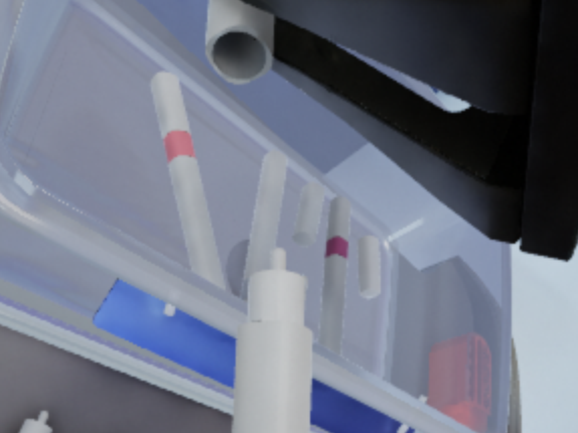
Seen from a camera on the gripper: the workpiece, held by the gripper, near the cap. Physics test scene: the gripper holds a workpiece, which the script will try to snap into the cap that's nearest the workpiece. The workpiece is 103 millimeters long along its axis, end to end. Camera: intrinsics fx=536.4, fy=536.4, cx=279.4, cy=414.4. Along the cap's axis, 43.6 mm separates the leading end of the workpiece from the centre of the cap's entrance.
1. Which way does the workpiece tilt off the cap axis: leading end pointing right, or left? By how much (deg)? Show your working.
Leading end at (278, 247)
30 mm back along its center line: (272, 409)
If it were straight, that would be at (272, 405)
The difference has a component of 0.4 px right
At about 5.72 px/mm, that's 0.4 / 5.72 = 0.1 mm
Its tail end leans asin(0.1 / 30) = 0° that way
Answer: 0°
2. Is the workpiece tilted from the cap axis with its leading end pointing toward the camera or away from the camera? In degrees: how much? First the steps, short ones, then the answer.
If it were straight, the workpiece would be seen about 59° from end-on
It's seen about 66° from end-on
Its tail end leans 66 - 59 = 7° away from the camera, so its leading end points toward the camera
Answer: Toward, 7°
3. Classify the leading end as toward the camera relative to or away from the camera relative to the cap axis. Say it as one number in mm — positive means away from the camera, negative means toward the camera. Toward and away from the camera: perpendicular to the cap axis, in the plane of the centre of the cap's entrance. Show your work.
Leading end at (278, 247), cap at (239, 56)
Gap along the axis ≈ 43.6 mm
Pushed straight in, it lands at (285, 56)
Its miss has a component of 4.3 px toward the camera
Scale that way ≈ 4.33 px/mm
Offset = 4.3 / 4.33 = 1.0 mm
Answer: -1.0
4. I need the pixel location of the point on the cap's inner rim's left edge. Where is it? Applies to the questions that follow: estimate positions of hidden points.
(211, 53)
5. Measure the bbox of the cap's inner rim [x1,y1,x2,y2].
[212, 31, 266, 78]
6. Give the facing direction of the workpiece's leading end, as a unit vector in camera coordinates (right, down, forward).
[0.04, -0.99, 0.12]
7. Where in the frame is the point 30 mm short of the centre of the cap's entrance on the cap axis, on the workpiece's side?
(231, 183)
